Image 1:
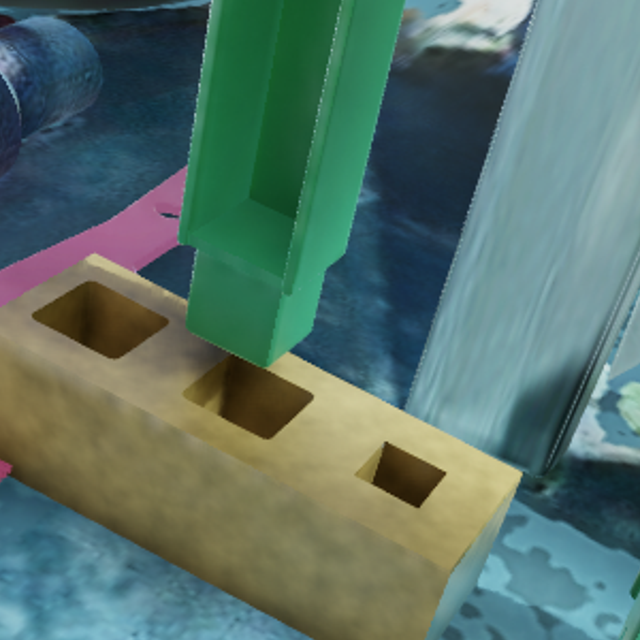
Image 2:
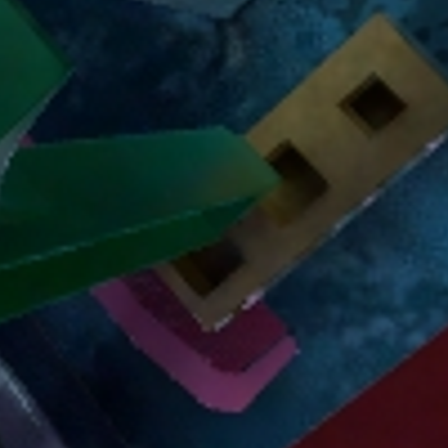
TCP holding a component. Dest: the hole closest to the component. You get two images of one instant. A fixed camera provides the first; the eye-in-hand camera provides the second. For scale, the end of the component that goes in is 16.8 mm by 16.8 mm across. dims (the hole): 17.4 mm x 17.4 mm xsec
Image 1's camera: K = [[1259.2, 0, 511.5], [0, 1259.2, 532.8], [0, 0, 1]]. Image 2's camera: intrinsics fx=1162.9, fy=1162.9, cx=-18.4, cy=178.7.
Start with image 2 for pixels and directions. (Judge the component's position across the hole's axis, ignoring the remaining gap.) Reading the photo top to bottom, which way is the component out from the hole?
Toward the top
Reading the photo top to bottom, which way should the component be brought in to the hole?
Toward the bottom
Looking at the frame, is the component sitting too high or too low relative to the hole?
Too high
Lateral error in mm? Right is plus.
-10 mm
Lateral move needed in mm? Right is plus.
10 mm
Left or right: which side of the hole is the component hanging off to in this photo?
left
